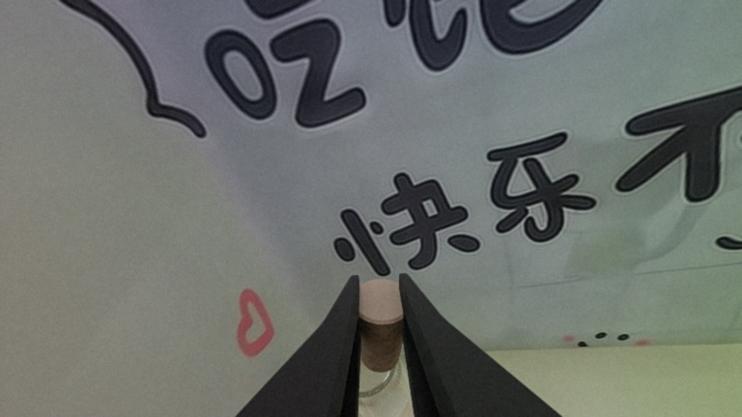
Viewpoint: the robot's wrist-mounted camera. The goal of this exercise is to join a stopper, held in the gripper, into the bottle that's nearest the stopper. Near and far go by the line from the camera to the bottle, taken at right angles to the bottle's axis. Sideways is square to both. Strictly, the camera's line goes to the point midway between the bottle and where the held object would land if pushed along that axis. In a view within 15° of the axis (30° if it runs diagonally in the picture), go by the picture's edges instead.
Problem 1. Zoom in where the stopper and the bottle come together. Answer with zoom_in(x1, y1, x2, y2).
zoom_in(300, 267, 450, 417)
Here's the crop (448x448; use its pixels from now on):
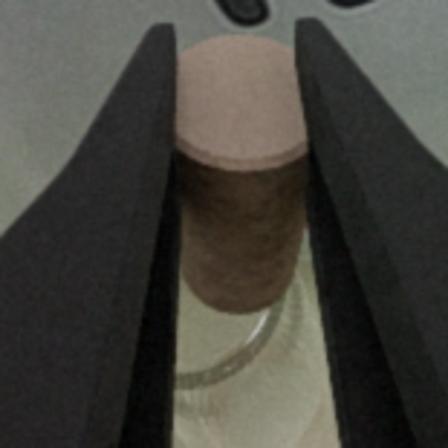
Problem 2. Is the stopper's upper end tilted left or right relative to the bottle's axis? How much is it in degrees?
18.2° right
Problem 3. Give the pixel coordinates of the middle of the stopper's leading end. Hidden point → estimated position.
x=237, y=261
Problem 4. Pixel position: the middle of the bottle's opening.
x=194, y=280
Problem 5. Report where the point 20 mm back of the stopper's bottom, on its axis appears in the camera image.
x=240, y=165
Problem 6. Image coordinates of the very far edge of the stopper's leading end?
x=210, y=216
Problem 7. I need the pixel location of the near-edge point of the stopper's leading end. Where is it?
x=267, y=312
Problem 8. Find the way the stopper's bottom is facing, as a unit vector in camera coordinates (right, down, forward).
[0.00, 0.89, 0.46]
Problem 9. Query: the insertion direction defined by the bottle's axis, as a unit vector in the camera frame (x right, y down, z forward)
[0.29, 0.79, 0.54]
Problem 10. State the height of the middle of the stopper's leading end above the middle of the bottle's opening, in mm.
2.5
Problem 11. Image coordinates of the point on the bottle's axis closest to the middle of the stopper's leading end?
x=189, y=271
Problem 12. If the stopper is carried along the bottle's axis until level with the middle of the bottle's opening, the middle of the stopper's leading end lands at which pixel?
x=242, y=270
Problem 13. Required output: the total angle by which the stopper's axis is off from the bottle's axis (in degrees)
18.3
